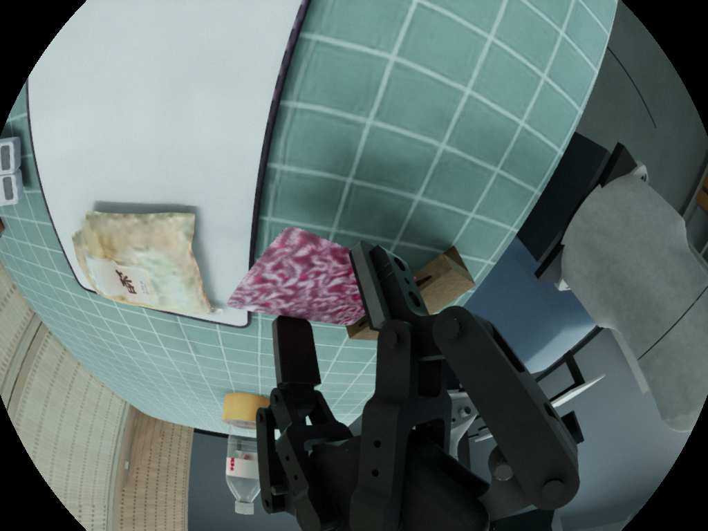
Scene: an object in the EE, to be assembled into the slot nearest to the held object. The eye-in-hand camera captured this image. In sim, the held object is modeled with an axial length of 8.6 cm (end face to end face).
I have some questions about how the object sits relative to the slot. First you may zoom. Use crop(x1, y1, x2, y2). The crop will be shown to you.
crop(170, 110, 510, 450)
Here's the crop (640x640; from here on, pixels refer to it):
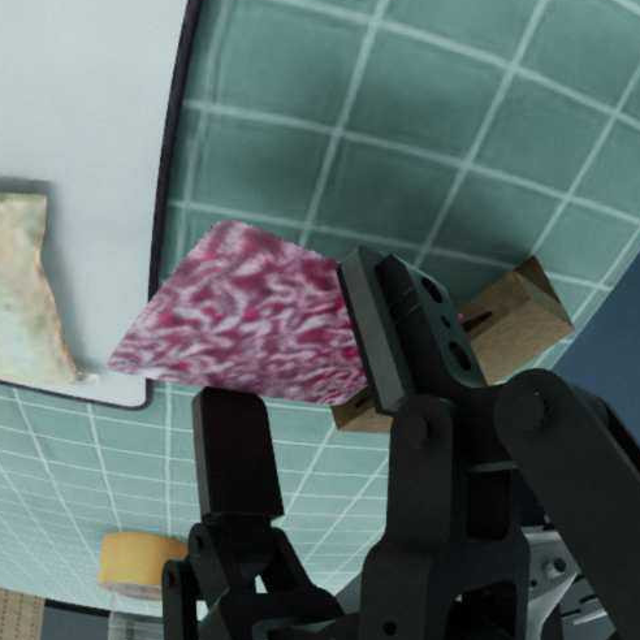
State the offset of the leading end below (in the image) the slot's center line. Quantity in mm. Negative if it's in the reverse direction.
+3
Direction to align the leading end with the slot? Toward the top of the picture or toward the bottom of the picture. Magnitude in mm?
Up, 3 mm
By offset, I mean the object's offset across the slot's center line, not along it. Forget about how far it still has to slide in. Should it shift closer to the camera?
Yes
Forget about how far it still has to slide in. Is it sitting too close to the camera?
No
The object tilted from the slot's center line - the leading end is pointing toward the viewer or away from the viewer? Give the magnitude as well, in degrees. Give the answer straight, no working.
Away, 1°
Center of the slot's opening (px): [416, 359]
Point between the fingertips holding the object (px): [294, 350]
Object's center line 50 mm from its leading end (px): [279, 336]
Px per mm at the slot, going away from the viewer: 2.4
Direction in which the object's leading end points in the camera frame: [0.67, 0.24, 0.70]
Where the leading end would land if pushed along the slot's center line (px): [409, 366]
